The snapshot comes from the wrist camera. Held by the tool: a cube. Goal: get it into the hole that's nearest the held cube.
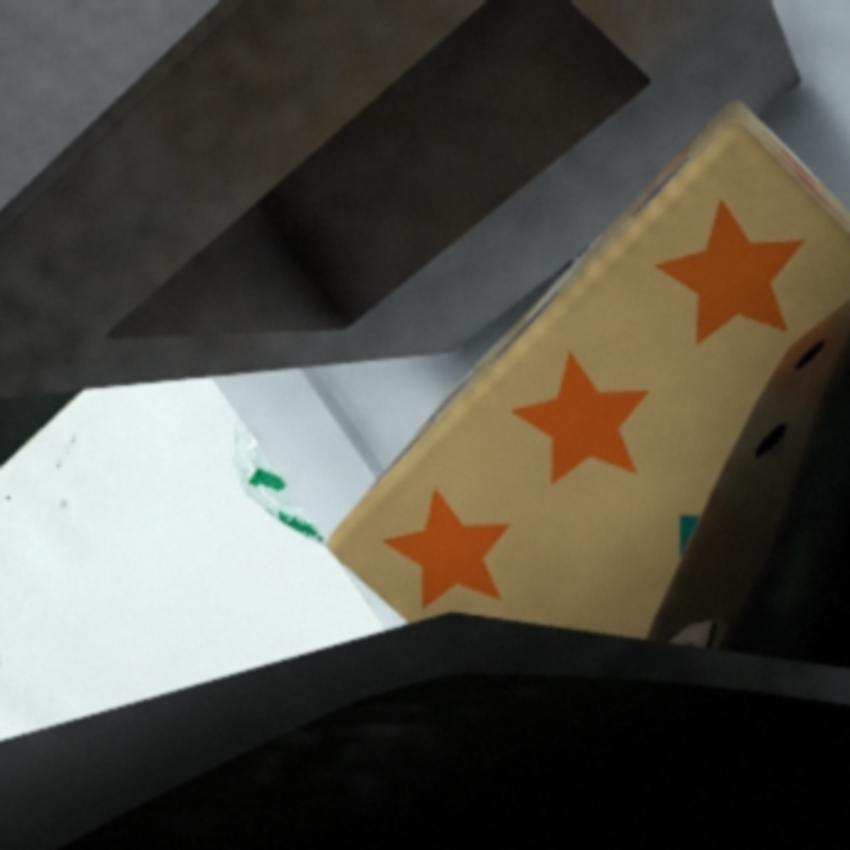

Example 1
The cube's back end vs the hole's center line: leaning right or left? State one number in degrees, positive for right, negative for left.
11
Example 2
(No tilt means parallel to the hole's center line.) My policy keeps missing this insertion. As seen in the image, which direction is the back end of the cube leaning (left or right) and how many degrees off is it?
Right, 11 degrees
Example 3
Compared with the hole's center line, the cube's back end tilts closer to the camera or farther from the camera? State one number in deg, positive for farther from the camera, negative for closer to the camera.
11
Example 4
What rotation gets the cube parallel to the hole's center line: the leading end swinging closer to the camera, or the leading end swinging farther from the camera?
Farther
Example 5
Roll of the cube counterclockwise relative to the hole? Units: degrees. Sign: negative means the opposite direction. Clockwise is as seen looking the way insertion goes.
2
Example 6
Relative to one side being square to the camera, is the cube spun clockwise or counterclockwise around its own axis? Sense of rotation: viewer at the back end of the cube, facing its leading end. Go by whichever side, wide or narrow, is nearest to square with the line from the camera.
Counterclockwise
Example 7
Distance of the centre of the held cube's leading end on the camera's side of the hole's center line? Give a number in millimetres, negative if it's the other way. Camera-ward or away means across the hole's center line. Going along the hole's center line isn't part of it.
5.9
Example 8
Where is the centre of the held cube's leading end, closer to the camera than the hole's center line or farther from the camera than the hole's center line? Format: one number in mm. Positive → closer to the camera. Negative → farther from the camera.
5.9
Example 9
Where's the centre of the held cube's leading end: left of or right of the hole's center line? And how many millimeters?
6.8 mm right
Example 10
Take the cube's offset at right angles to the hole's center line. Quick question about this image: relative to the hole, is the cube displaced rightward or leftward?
It's displaced rightward.
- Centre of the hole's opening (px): (414, 192)
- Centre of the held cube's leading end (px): (553, 291)
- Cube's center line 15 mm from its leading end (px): (645, 380)
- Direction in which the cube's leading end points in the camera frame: [-0.72, -0.68, -0.12]
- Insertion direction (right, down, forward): [-0.57, -0.82, 0.06]
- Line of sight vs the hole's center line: 73 degrees
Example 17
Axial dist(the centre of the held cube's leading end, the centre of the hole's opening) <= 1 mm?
No
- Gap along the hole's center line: 20.7 mm
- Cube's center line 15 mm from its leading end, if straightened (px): (627, 397)
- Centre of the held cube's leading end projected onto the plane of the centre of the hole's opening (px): (452, 146)
